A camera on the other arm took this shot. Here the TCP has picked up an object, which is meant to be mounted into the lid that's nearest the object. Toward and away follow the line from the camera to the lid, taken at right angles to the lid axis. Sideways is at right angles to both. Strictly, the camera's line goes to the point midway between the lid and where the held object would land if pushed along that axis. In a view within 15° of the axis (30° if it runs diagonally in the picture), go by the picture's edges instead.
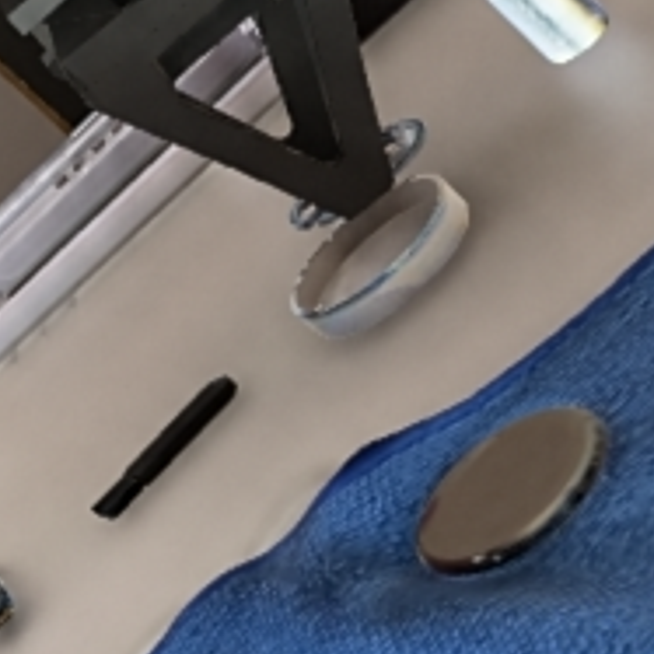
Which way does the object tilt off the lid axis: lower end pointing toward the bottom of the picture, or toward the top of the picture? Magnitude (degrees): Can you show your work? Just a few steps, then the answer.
Lower end at (360, 179)
10 mm back along its center line: (335, 151)
If it were straight, that would be at (333, 153)
The difference has a component of 3.0 px toward the top of the picture
At about 4.16 px/mm, that's 3.0 / 4.16 = 0.7 mm
Its upper end leans asin(0.7 / 10) = 4° that way, so its lower end points toward the bottom of the picture
So: Down, 4 deg
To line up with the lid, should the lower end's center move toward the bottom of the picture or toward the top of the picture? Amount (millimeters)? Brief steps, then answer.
Lower end at (360, 179), lid at (365, 245)
Gap along the axis ≈ 8.6 mm
Pushed straight in, it lands at (383, 201)
Its miss has a component of 44.4 px toward the top of the picture
Scale that way ≈ 4.17 px/mm
Offset = 44.4 / 4.17 = 10.6 mm
So: Down, 10.6 mm
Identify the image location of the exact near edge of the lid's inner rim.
(388, 268)
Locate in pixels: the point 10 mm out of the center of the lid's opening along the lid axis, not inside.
(337, 219)
